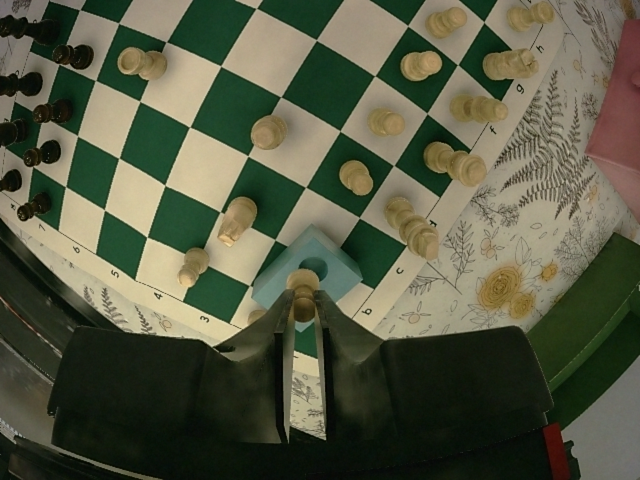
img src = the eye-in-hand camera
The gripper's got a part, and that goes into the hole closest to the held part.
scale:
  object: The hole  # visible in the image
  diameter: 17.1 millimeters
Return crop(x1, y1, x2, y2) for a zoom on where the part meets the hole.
crop(240, 210, 360, 330)
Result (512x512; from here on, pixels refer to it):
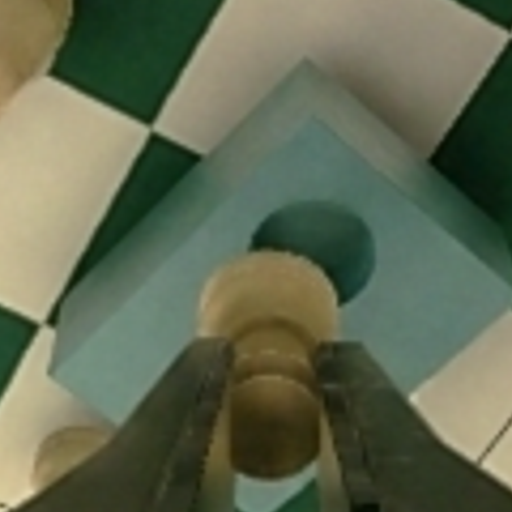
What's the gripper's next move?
Shift the part 5.9 mm right and 3.5 mm away from the camera. Then push it straight in.
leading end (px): (268, 310)
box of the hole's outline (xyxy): [246, 199, 377, 313]
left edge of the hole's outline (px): (246, 262)
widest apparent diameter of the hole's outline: 131 px
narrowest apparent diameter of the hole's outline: 113 px
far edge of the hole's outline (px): (315, 313)
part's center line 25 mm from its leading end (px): (270, 436)
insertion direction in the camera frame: [-0.07, -0.41, 0.91]
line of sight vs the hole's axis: 30°
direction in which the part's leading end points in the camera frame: [-0.06, -0.40, 0.92]
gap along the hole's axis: 17.7 mm
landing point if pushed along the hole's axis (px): (265, 238)
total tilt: 1°
